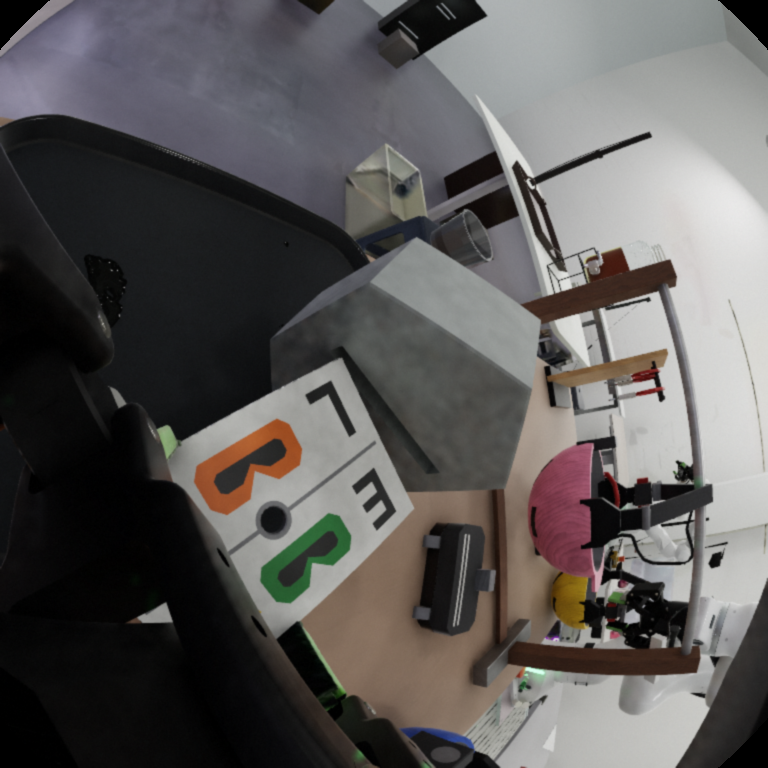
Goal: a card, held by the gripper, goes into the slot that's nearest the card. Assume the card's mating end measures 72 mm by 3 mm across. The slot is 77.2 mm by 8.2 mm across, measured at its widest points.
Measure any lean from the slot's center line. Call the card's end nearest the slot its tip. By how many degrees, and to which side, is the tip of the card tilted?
18° to the right
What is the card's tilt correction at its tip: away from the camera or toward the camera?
The tip needs 7° toward the camera.
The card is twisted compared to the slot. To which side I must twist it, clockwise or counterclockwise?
Clockwise
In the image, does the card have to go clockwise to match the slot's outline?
Yes.
